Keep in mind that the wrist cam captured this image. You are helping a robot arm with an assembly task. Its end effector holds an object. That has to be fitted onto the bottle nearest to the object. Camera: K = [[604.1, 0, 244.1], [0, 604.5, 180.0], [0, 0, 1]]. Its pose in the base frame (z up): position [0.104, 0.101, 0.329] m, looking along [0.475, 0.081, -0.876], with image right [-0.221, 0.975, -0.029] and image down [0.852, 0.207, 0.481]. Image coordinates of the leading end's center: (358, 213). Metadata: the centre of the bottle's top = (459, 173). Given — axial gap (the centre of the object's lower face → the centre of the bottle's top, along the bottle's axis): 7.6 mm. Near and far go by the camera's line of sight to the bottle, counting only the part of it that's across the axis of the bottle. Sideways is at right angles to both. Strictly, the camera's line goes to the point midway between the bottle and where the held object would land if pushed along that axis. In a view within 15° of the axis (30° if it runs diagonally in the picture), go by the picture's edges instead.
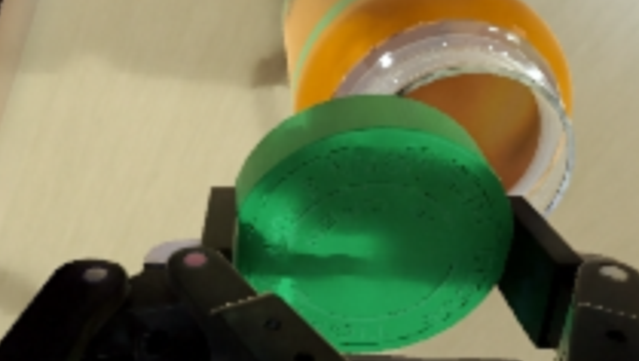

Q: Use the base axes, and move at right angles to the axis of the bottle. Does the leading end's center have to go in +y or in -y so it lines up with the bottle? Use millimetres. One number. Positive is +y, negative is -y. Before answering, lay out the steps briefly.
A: Move right ≈ 28.9 mm, along [-0.63, 0.78, 0.00]
Move away from the camera ≈ 4.6 mm, along [0.78, 0.63, 0.00]
y: 28.9 × 0.78 + 4.6 × 0.63 = 25.4 mm
Answer: 25.4
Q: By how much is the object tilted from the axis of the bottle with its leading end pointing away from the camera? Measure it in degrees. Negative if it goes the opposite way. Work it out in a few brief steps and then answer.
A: If it were straight, the object would be seen about 33° from end-on
It's seen about 36° from end-on
Its tail end leans 36 - 33 = 3° away from the camera, so its leading end points towards the camera
Answer: -3
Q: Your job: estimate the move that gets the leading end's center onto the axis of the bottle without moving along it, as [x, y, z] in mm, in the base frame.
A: [-14.6, 25.4, 0.0]
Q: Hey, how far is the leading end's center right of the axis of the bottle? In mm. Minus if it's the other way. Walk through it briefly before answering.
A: Leading end at (358, 213), bottle at (459, 173)
Gap along the axis ≈ 7.6 mm
Pushed straight on, it lands at (355, 199)
Its miss has a component of 106.4 px left
Scale that way ≈ 3.68 px/mm
Offset = 106.4 / 3.68 = 28.9 mm
Answer: -28.9
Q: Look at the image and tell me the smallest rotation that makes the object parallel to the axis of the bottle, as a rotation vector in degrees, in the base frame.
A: [2, -2, 0]
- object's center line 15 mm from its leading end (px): (368, 247)
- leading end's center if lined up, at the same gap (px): (467, 187)
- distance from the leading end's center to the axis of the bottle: 29.3 mm
